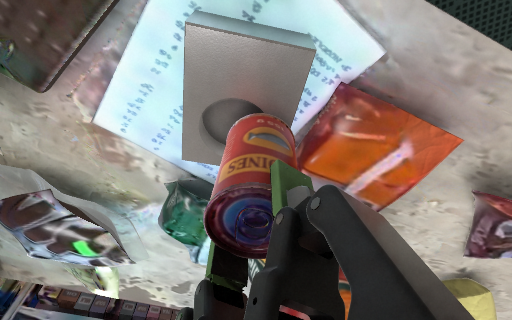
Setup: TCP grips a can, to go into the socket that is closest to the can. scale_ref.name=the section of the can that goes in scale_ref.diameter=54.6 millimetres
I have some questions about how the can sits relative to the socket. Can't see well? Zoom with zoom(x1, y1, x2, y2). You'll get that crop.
zoom(160, 30, 380, 250)
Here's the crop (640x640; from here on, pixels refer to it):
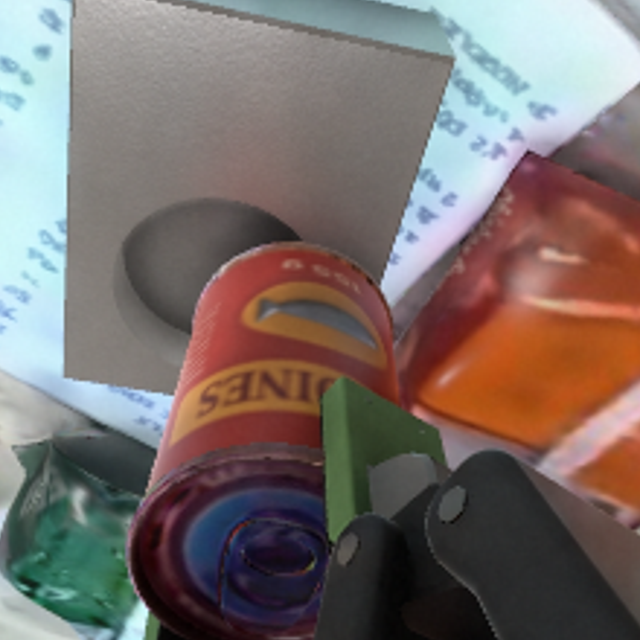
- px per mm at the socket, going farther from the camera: 3.1
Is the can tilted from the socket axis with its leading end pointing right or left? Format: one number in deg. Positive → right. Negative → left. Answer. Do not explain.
+3
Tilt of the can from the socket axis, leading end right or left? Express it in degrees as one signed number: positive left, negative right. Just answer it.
-3
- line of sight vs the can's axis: 30 degrees
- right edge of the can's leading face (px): (392, 345)
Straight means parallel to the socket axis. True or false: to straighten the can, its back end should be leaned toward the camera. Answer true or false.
false
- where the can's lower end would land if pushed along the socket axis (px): (293, 327)
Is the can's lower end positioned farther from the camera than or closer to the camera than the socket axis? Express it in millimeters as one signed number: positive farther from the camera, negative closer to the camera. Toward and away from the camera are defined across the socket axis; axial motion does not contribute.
+9.0
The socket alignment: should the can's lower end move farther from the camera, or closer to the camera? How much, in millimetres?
closer, 9.0 mm
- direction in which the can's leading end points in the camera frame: [0.06, -0.54, 0.84]
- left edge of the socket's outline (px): (111, 285)
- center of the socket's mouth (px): (216, 293)
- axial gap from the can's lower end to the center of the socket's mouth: 3.5 mm
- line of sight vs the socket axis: 34 degrees
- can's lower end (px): (292, 335)
